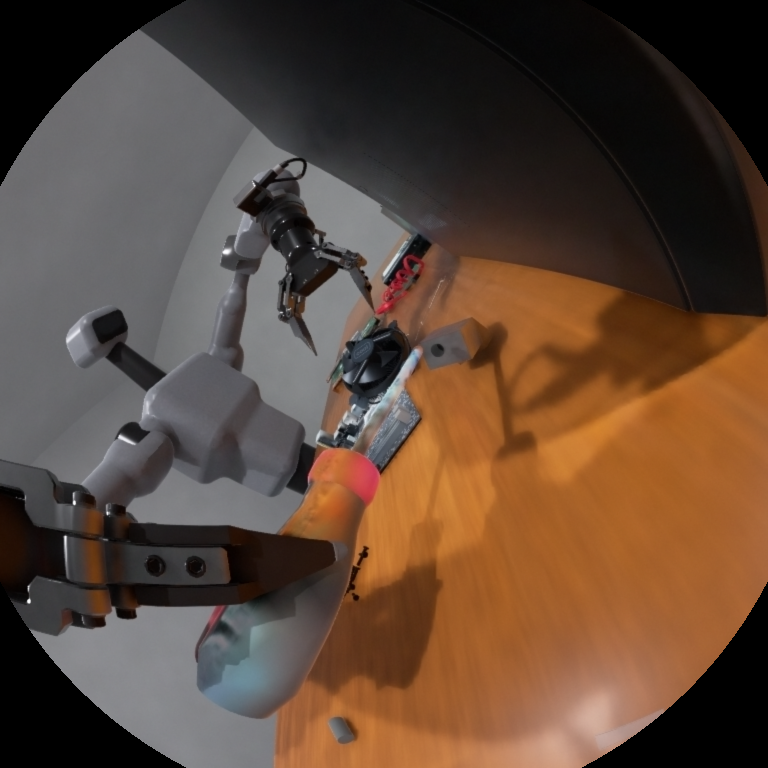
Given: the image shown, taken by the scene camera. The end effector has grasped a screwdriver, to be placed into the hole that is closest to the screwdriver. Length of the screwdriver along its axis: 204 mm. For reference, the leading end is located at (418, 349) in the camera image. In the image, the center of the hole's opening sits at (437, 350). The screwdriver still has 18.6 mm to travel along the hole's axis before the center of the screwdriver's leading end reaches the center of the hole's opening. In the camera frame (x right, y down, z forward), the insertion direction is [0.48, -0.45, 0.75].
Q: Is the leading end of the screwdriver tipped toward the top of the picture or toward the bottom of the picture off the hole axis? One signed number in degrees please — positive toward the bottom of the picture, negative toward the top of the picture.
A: -8
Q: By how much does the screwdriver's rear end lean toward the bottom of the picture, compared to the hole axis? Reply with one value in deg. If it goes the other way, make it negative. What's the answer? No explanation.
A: 8
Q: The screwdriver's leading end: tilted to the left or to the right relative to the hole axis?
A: Left
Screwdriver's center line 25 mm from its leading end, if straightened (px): (402, 364)
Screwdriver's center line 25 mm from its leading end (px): (408, 371)
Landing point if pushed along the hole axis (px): (428, 339)
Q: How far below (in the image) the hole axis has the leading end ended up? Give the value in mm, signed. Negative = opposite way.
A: -7
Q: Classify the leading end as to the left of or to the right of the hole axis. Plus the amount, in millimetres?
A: Left, 7 mm
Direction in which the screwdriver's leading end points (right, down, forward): [0.32, -0.60, 0.73]
